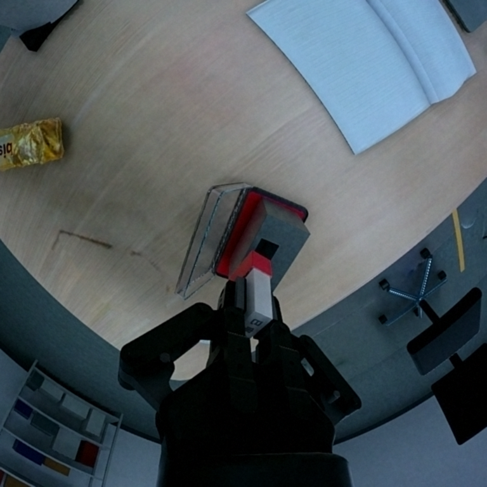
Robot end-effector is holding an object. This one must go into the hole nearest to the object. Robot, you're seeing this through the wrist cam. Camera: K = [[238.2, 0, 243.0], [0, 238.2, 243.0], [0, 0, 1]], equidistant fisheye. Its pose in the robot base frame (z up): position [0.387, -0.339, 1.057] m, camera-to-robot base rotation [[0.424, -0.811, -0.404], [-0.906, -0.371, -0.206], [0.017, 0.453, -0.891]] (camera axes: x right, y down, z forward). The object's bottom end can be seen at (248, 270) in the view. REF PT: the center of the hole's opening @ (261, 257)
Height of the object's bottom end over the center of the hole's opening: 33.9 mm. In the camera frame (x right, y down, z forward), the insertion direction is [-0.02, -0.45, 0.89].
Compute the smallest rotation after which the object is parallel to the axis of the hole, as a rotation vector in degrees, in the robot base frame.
[0, 4, 0]

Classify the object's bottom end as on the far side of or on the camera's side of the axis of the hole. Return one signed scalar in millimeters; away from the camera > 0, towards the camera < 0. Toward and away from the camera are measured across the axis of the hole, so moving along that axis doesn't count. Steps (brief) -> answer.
Leading end at (248, 270), hole at (261, 257)
Gap along the axis ≈ 33.9 mm
Pushed straight in, it lands at (247, 251)
Its miss has a component of 8.2 px towards the camera
Scale that way ≈ 0.89 px/mm
Offset = 8.2 / 0.89 = 9.2 mm
So: -9.2

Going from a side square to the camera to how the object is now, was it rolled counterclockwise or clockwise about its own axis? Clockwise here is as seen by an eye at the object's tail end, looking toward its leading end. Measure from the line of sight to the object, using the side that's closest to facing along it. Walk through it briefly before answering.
Across its leading end, its midline runs from (239, 265) to (257, 275)
Square to the camera, that would run from (237, 270) to (259, 270)
So it's rolled about 34° clockwise
So: clockwise

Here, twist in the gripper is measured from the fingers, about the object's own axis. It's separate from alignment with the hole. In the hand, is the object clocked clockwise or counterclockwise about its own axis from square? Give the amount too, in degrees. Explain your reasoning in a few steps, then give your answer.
Across its leading end, its midline runs from (239, 265) to (257, 275)
Square in the fingers, that would run from (238, 266) to (258, 273)
So it's rolled about 9° clockwise
So: 9° clockwise

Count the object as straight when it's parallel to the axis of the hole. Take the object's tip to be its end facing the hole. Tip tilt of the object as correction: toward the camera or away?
As correction, the tip should be tilted 3° away from the camera.

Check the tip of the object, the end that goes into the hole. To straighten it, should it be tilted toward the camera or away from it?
Away from it

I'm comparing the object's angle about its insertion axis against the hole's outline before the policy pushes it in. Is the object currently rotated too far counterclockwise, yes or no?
No.

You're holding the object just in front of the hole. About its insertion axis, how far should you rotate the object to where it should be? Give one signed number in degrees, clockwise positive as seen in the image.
-8°

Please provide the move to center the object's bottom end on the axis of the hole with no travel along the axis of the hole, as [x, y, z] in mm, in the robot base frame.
[-0.9, -15.9, 0.0]

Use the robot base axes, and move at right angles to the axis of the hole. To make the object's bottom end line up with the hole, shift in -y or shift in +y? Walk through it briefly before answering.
Move right ≈ 13.0 mm, along [0.53, -0.85, 0.00]
Move away from the camera ≈ 9.2 mm, along [-0.85, -0.53, 0.00]
y: 13.0 × -0.85 + 9.2 × -0.53 = -15.9 mm
So: -y

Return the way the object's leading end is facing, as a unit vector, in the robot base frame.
[0.07, -0.01, -1.00]

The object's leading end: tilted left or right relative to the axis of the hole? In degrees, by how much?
2° right

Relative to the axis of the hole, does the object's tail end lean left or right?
left

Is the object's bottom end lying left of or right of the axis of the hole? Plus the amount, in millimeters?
13.0 mm left

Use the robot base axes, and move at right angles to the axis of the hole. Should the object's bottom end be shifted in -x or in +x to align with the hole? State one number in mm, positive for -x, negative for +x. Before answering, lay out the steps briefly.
Move right ≈ 13.0 mm, along [0.53, -0.85, 0.00]
Move away from the camera ≈ 9.2 mm, along [-0.85, -0.53, 0.00]
x: 13.0 × 0.53 + 9.2 × -0.85 = -0.9 mm
So: 0.9
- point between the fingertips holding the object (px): (249, 296)
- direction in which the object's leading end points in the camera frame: [0.02, -0.50, 0.86]
